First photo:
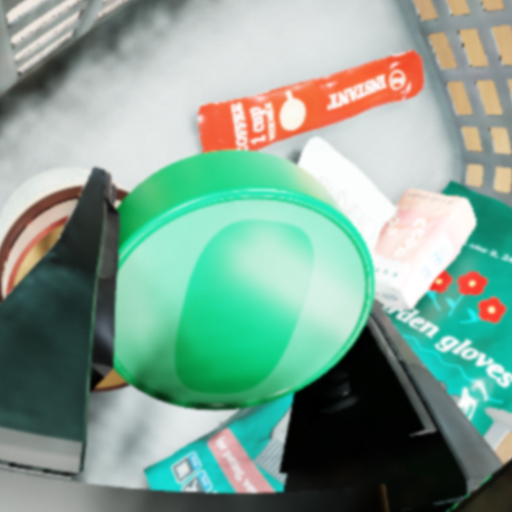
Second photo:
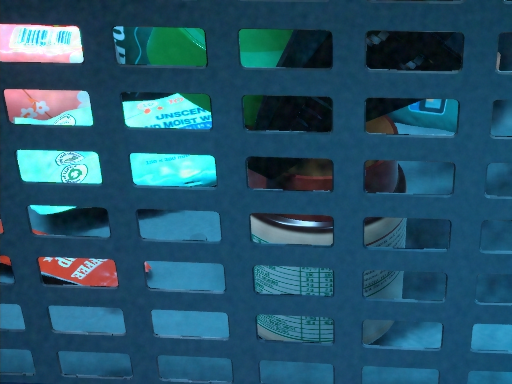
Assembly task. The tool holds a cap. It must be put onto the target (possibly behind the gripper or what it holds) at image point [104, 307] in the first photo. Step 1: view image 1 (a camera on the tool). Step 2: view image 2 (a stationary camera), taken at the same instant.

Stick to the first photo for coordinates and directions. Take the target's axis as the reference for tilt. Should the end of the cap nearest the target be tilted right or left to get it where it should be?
left
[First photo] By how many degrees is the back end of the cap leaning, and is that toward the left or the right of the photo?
17°, toward the left.
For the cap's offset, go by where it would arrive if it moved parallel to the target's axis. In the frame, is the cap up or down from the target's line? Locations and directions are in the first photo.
It's up from the line in the frame.
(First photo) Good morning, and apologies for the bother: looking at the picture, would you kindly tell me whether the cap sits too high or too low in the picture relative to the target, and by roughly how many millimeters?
Too high, by 13.8 mm
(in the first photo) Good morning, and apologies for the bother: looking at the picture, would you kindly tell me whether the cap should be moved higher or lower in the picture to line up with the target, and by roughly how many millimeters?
Lower, by 13.8 mm
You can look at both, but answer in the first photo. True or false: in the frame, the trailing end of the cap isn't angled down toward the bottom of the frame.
False
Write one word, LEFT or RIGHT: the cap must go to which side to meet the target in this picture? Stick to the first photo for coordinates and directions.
LEFT
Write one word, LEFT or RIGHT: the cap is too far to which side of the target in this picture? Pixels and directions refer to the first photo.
RIGHT
